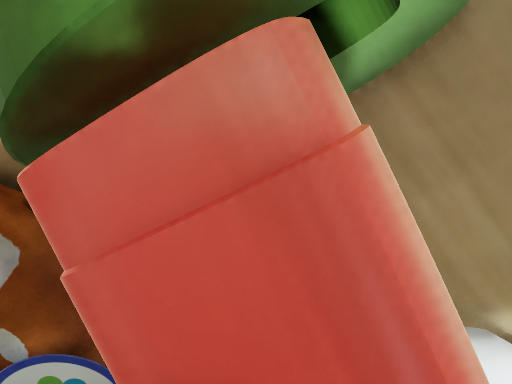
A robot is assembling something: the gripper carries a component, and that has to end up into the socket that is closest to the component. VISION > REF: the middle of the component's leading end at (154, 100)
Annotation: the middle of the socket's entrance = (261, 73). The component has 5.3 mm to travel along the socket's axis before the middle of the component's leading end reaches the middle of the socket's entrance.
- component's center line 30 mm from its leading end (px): (267, 323)
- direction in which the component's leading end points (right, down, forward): [-0.45, -0.89, -0.06]
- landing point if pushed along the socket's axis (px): (138, 61)
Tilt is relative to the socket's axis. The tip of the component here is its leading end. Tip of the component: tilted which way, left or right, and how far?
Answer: 3° to the left
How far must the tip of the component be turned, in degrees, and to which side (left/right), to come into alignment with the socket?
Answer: 3 degrees, right
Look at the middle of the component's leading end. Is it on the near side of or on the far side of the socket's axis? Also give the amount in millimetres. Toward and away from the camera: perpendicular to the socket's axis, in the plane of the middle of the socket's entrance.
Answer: near side, 21.4 mm
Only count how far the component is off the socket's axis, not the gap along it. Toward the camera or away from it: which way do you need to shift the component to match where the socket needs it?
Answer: Away
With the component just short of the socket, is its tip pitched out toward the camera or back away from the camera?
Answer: Out toward the camera
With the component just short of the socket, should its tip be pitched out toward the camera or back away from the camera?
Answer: Back away from the camera
